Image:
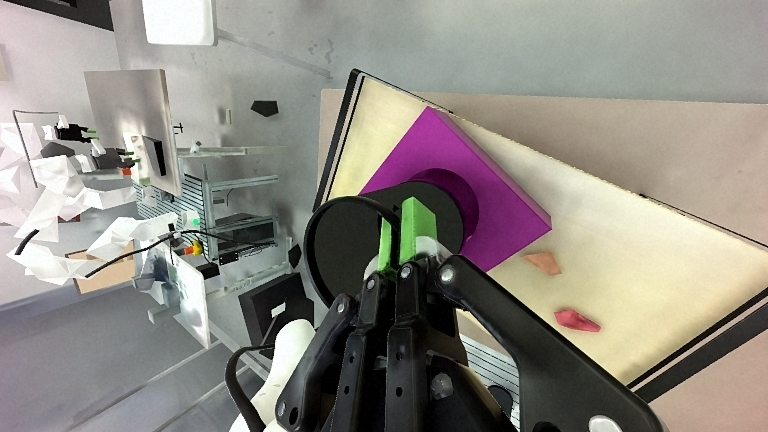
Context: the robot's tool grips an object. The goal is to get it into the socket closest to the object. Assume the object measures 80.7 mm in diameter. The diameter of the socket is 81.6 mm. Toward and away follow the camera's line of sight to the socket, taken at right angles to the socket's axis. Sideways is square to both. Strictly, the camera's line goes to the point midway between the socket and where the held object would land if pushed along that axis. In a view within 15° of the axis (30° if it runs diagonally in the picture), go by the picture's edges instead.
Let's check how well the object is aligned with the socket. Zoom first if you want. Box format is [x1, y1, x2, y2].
[300, 80, 530, 310]
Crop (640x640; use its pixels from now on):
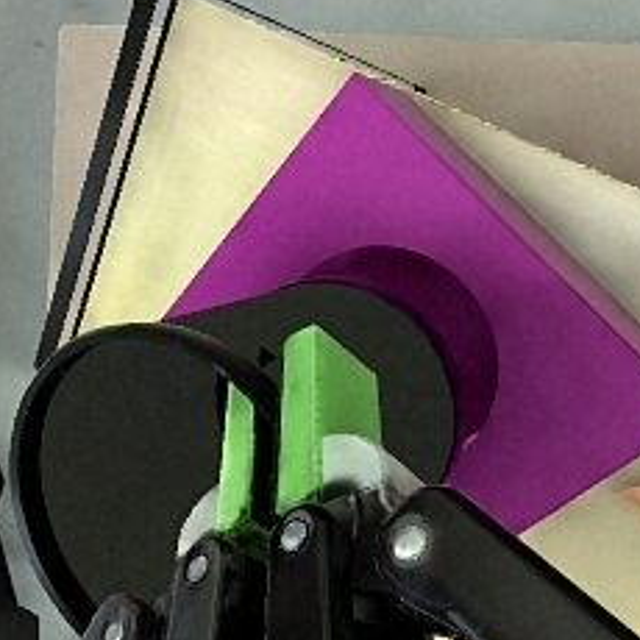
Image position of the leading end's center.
(336, 403)
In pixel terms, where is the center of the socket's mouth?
(375, 365)
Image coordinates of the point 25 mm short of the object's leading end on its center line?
(302, 425)
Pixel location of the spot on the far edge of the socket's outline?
(288, 414)
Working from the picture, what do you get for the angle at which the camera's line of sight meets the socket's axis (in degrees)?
23
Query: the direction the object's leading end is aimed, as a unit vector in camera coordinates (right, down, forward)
[0.51, -0.21, 0.83]
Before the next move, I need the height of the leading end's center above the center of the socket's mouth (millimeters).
29.8
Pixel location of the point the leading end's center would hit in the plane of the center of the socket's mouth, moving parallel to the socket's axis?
(370, 384)
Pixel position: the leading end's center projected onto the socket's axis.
(341, 383)
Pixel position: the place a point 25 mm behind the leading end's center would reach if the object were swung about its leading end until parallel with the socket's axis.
(301, 424)
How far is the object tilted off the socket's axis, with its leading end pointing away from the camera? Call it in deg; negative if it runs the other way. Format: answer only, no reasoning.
0
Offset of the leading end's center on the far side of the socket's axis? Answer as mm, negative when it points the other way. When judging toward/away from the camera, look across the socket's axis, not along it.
5.1
